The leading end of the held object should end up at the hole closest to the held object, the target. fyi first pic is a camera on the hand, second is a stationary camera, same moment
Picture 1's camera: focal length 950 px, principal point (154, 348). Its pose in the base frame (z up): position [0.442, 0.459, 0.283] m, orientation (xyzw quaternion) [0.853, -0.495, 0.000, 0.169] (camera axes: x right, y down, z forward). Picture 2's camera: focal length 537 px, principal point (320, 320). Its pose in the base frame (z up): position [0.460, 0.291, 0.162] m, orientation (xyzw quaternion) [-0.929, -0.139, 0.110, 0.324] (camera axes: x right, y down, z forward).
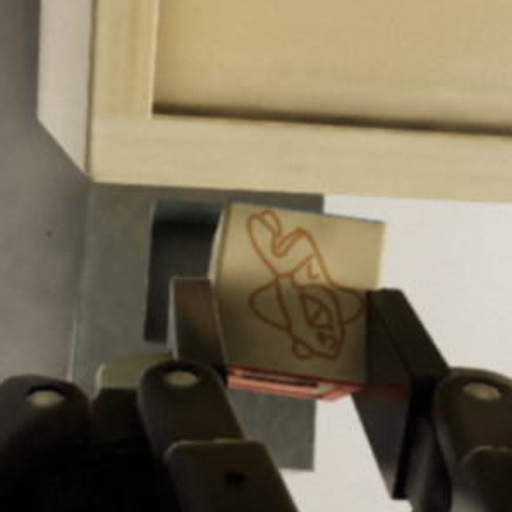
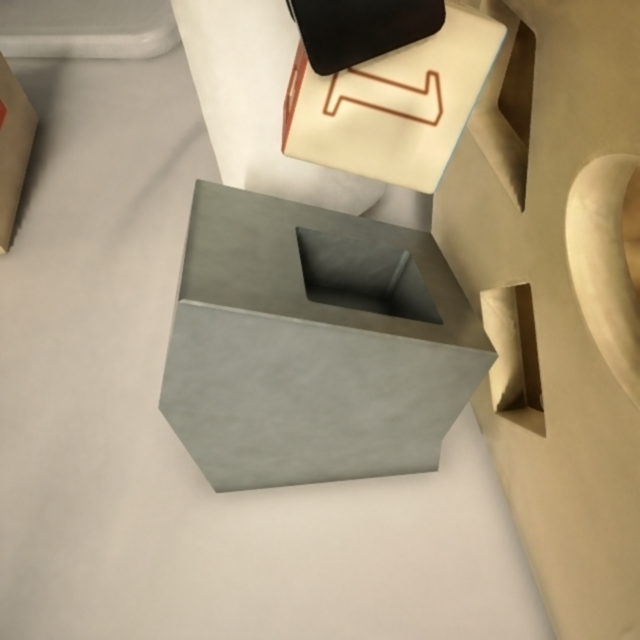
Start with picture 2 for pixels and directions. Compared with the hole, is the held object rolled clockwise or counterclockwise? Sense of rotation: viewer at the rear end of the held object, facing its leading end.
clockwise
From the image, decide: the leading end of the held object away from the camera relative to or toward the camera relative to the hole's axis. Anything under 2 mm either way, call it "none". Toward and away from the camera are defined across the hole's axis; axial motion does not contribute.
toward
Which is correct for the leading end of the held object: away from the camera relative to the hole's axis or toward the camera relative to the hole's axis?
toward
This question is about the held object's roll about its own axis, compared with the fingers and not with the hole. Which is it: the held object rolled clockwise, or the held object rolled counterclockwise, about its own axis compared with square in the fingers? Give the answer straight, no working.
clockwise
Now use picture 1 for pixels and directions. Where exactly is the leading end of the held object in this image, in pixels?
(274, 320)
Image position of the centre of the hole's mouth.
(219, 274)
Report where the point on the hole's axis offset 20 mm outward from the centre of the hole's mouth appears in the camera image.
(226, 253)
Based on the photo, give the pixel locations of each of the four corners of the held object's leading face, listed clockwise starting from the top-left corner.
(213, 239), (353, 260), (336, 403), (193, 381)
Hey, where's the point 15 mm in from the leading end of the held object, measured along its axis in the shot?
(284, 307)
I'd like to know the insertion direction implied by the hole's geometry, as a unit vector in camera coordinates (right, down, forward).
[-0.01, 0.16, 0.99]
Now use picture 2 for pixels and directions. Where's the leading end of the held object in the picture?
(352, 149)
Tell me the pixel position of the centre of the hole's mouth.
(365, 272)
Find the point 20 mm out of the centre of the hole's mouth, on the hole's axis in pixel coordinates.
(393, 206)
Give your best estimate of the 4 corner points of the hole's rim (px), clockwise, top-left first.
(294, 225), (410, 251), (444, 325), (307, 300)
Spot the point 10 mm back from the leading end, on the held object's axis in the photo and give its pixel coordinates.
(368, 100)
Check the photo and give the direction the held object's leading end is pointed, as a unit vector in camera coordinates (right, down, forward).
[-0.27, 0.77, 0.58]
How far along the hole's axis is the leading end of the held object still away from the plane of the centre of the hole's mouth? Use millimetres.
34.1 mm
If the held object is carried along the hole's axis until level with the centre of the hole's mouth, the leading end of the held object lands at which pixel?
(306, 281)
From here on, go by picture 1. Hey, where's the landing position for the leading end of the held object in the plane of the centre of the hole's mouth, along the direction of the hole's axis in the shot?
(254, 346)
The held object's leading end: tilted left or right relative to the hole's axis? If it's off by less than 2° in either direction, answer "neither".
neither
